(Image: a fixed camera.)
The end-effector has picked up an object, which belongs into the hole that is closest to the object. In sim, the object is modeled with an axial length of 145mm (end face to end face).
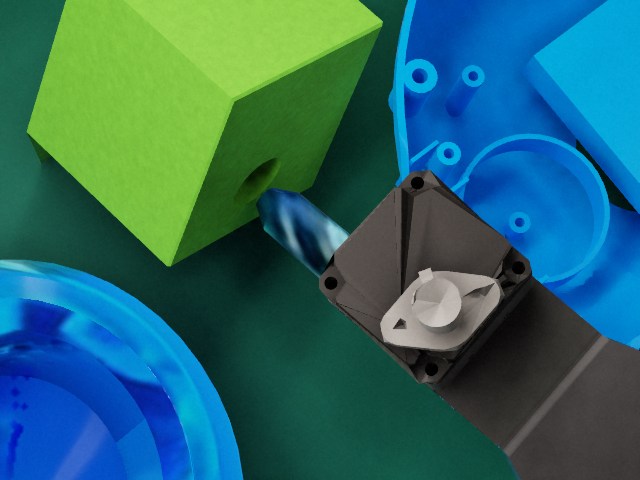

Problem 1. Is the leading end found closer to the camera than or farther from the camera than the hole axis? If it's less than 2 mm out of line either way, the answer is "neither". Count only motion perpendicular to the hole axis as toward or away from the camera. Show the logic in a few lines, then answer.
Leading end at (265, 197), hole at (257, 182)
Gap along the axis ≈ 2.6 mm
Pushed straight in, it lands at (257, 190)
Its miss has a component of 5.5 px farther from the camera
Scale that way ≈ 1.49 px/mm
Offset = 5.5 / 1.49 = 3.7 mm
Answer: Farther
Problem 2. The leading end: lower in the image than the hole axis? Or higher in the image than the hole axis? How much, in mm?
Lower, 1.4 mm
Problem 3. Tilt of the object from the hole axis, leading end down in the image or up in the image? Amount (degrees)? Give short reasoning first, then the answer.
Leading end at (265, 197)
10 mm back along its center line: (294, 222)
If it were straight, that would be at (294, 224)
The difference has a component of 1.7 px up in the image
At about 4.26 px/mm, that's 1.7 / 4.26 = 0.4 mm
Its back end leans asin(0.4 / 10) = 2° that way, so its leading end points down in the image
Answer: Down, 2 degrees
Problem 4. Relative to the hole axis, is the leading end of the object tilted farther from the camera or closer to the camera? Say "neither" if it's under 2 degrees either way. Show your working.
Leading end at (265, 197)
10 mm back along its center line: (294, 222)
If it were straight, that would be at (294, 224)
The difference has a component of 1.4 px closer to the camera
At about 1.4 px/mm, that's 1.4 / 1.4 = 1.0 mm
Its back end leans asin(1.0 / 10) = 6° that way, so its leading end points farther from the camera
Answer: Farther
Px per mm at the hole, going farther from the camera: 1.5
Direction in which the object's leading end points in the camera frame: [-0.70, -0.59, 0.41]
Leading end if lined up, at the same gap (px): (264, 189)
